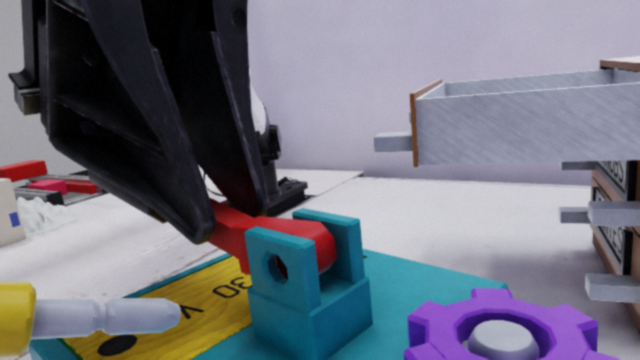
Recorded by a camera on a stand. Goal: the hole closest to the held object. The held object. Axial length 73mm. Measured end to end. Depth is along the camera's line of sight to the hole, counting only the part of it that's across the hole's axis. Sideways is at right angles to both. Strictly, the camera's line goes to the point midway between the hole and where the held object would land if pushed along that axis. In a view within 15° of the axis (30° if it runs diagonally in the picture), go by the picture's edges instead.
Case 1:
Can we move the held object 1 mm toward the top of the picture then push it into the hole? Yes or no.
No. That move goes the wrong way. Tilt the held object's tail end 24° toward the bottom of the picture, pivoting on its leading end. Move the held object 1 mm toward the bottom of the picture. Then guide it straight in.
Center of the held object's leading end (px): (178, 314)
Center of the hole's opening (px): (274, 270)
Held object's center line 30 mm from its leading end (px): (47, 318)
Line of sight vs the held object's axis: 71°
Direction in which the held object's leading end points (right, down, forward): [0.81, 0.14, 0.57]
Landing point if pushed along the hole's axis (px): (273, 268)
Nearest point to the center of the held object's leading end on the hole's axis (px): (179, 318)
